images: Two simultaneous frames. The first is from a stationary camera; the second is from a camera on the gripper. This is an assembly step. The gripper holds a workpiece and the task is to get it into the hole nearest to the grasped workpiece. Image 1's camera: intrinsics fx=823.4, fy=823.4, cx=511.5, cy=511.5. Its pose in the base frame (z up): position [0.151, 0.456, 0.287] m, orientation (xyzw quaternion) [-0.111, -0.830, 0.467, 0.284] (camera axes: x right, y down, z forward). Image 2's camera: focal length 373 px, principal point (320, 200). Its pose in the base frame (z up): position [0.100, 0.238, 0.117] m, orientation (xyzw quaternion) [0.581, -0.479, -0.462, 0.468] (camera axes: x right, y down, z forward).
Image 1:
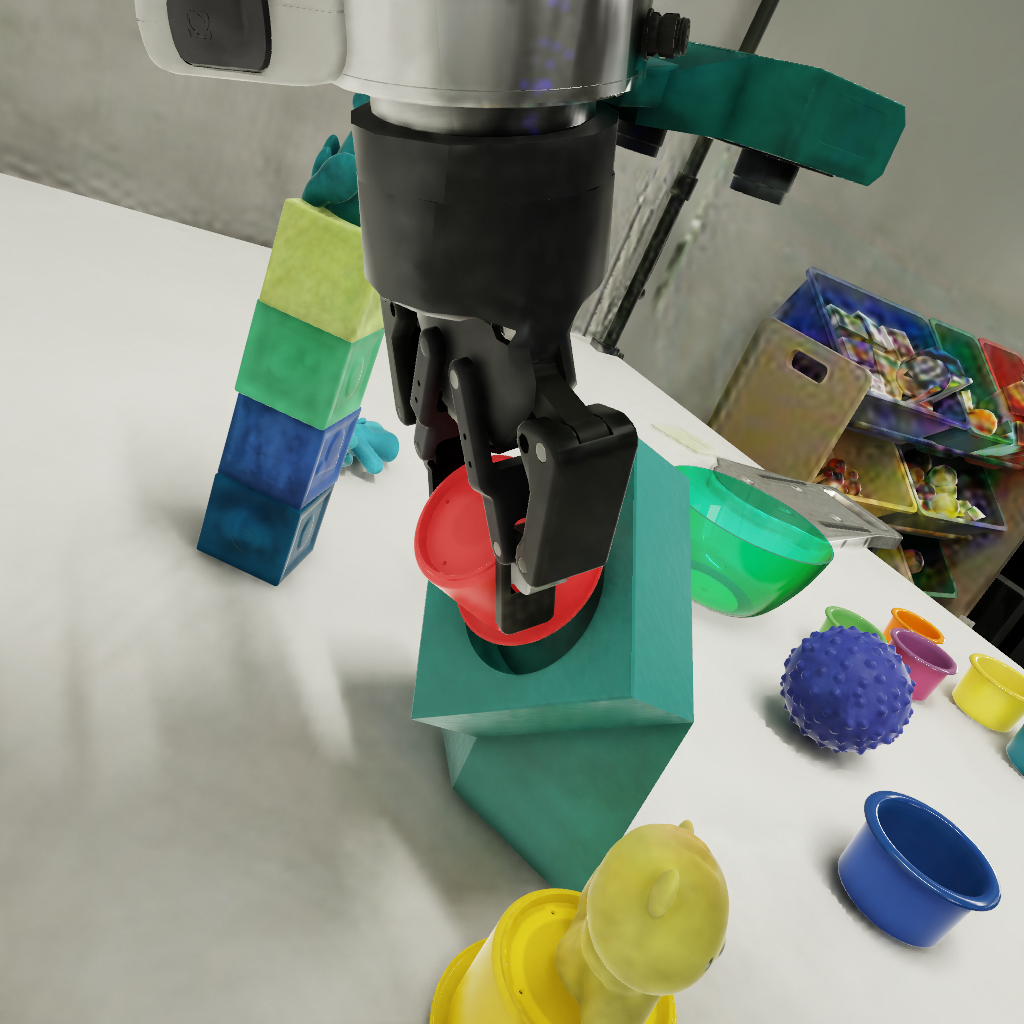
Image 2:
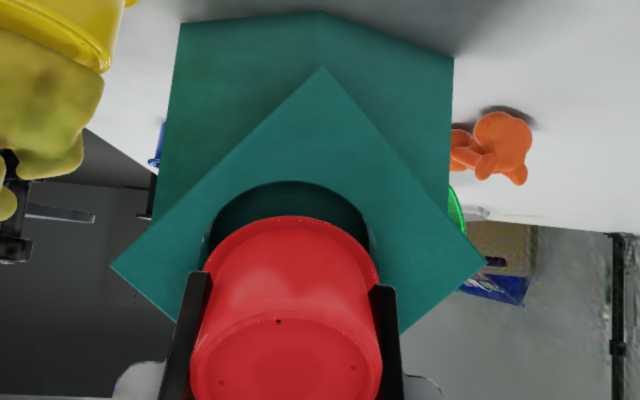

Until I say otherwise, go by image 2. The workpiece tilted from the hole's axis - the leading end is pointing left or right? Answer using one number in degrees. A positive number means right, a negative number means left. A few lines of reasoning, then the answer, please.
Leading end at (290, 294)
30 mm back along its center line: (288, 350)
If it were straight, that would be at (290, 338)
The difference has a component of 2.0 px left
At about 3.12 px/mm, that's 2.0 / 3.12 = 0.6 mm
Its back end leans asin(0.6 / 30) = 1° that way, so its leading end points right
Final answer: 1
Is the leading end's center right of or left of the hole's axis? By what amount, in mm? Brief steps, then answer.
Leading end at (290, 294), hole at (290, 269)
Gap along the axis ≈ 6.8 mm
Pushed straight in, it lands at (290, 286)
Its miss has a component of 0.5 px right
Scale that way ≈ 2.43 px/mm
Offset = 0.5 / 2.43 = 0.2 mm
Final answer: 0.2 mm right
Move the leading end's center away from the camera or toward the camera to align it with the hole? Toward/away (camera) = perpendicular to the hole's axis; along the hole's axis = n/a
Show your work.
Image 2: leading end at (290, 294), hole at (290, 269)
Image 1: leading end at (530, 566), hole at (530, 586)
Let g be the gap along the axis, d the offset away from image 2's camera, and s the offset to the right in image 2
s ≈ 0.2 mm
In image 2 it looks 9.7 mm out along the axis: 0.4 g + 0.92 d = 9.7
In image 1 it looks 3.5 mm out along the axis: 0.69 g - 0.17 d + 0.7 s = 3.5
Solving: g = 6.7 mm, d = 7.6 mm
Final answer: Toward
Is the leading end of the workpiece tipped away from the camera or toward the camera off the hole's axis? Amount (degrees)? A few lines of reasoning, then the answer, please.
If it were straight, the workpiece would be seen about 27° from end-on
It's seen about 36° from end-on
Its back end leans 36 - 27 = 9° away from the camera, so its leading end points toward the camera
Final answer: 9° toward
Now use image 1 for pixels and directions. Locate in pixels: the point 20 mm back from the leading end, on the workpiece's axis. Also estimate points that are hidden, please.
(504, 544)
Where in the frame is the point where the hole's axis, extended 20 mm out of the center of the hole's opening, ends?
(499, 571)
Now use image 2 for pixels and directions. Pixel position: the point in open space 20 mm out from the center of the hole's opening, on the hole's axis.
(290, 292)
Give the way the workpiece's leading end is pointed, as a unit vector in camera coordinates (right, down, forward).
[-0.05, -0.37, 0.93]
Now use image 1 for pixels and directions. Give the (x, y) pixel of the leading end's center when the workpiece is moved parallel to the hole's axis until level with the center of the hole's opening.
(540, 571)
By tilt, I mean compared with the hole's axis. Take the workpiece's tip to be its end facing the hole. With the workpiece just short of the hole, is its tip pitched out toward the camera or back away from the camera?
Back away from the camera
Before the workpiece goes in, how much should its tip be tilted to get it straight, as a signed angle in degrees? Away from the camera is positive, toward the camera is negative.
-3°
